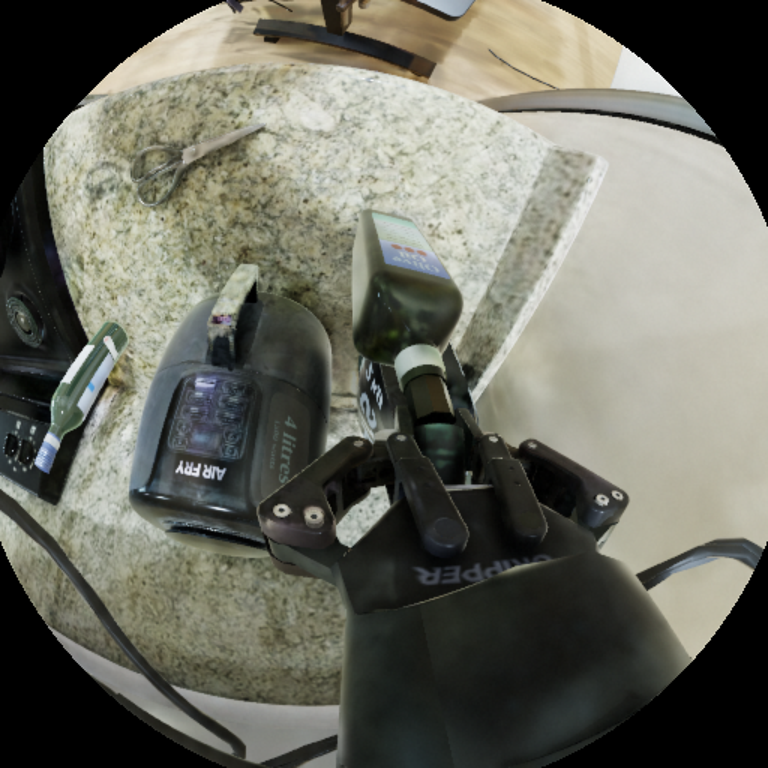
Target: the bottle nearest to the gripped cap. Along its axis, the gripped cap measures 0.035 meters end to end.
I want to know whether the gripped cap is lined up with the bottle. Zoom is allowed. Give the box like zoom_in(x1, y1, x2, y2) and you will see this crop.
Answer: zoom_in(350, 380, 500, 530)
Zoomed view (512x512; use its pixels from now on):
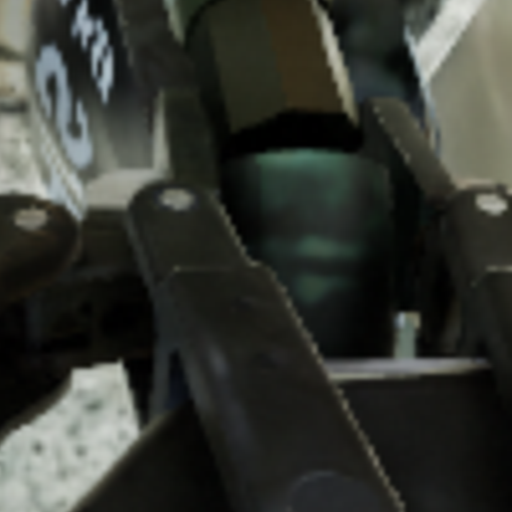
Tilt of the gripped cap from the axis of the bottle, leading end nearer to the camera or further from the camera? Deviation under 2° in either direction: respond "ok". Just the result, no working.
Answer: Nearer
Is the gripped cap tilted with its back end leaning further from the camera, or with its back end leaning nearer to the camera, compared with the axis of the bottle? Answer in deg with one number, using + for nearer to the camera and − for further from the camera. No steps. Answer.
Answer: -14
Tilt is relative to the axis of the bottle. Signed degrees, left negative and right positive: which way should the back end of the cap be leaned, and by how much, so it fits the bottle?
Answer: +12°
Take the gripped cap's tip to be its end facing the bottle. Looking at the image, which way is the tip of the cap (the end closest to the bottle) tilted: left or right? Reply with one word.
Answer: right
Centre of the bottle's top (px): (289, 154)
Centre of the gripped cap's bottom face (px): (293, 180)
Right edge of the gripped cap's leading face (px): (389, 174)
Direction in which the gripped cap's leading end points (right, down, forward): [0.04, -0.90, 0.44]
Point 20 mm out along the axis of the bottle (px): (315, 262)
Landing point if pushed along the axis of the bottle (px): (287, 155)
